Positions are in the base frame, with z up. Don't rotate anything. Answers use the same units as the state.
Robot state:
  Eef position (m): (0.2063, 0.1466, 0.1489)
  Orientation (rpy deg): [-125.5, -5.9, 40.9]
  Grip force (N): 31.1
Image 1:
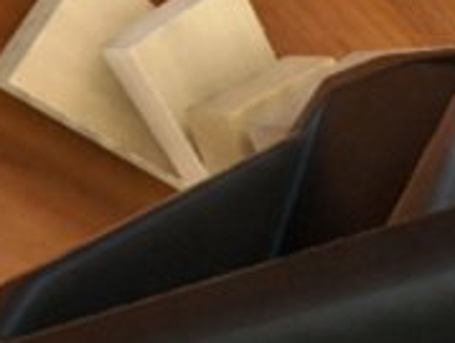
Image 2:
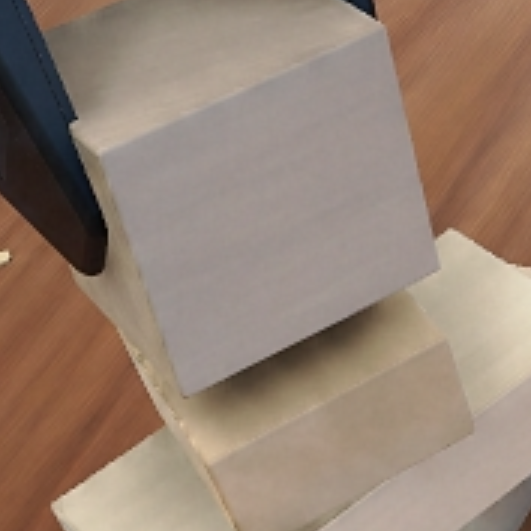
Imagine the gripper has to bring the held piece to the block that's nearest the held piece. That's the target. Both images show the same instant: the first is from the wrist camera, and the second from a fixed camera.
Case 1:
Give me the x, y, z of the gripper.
(0.2063, 0.1466, 0.1489)
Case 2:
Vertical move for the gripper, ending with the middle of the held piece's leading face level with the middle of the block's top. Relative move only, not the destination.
(0.0000, 0.0000, -0.0069)
